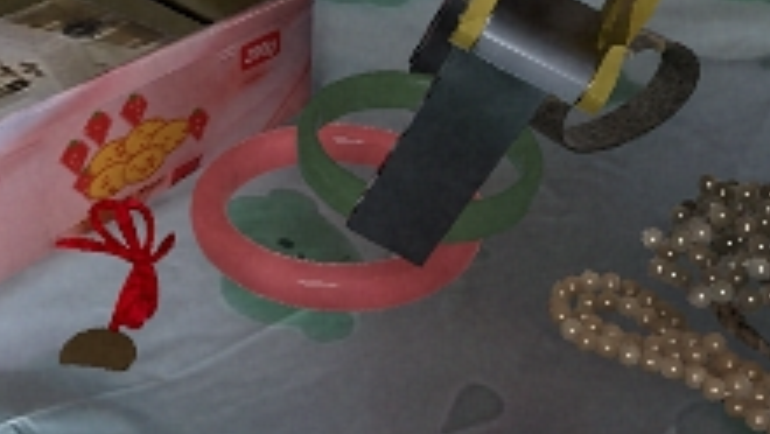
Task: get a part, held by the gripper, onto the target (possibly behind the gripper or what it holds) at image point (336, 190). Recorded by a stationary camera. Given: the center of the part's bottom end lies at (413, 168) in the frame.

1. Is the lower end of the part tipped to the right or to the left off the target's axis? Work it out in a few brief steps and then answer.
Lower end at (413, 168)
10 mm back along its center line: (419, 140)
If it were straight, that would be at (415, 138)
The difference has a component of 4.1 px to the right
At about 3.58 px/mm, that's 4.1 / 3.58 = 1.1 mm
Its top leans asin(1.1 / 10) = 6° that way, so its lower end points to the left
Answer: Left
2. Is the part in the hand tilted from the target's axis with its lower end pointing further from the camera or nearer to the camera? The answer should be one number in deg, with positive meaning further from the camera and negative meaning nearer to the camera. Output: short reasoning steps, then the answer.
Lower end at (413, 168)
10 mm back along its center line: (419, 140)
If it were straight, that would be at (415, 138)
The difference has a component of 1.1 px nearer to the camera
At about 1.78 px/mm, that's 1.1 / 1.78 = 0.6 mm
Its top leans asin(0.6 / 10) = 3° that way, so its lower end points further from the camera
Answer: 3
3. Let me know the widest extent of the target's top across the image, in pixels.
282 px
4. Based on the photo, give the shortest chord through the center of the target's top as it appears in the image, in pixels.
156 px
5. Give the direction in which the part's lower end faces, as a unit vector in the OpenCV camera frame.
[-0.09, 0.85, 0.52]
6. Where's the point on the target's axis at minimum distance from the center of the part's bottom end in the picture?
(336, 168)
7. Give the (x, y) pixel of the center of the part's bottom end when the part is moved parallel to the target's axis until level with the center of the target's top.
(412, 190)
